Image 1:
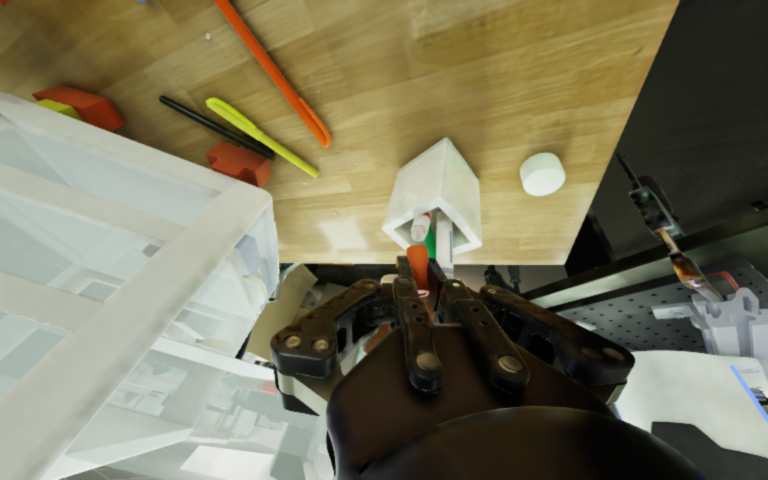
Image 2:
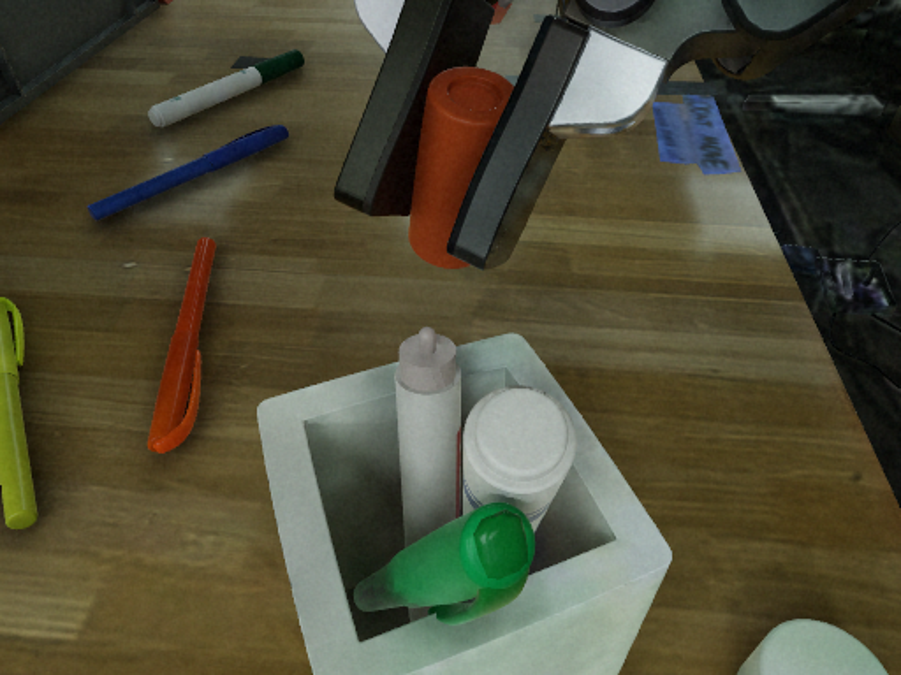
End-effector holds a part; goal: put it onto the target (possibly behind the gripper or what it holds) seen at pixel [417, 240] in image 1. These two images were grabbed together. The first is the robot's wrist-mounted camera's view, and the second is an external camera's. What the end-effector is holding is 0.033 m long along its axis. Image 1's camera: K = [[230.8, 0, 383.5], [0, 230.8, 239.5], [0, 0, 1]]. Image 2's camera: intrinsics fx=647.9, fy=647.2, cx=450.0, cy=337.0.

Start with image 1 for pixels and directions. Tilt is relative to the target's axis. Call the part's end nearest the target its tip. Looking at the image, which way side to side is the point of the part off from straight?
Left
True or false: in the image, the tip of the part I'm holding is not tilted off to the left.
False
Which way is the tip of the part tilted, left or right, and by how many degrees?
Left, 11 degrees
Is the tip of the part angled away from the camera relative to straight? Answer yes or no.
no
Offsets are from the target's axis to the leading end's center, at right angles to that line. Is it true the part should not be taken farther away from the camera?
No
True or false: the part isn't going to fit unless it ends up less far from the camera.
False
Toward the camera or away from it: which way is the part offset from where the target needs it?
Toward
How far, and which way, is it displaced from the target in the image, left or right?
0.9 mm right
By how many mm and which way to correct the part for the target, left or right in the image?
0.9 mm left
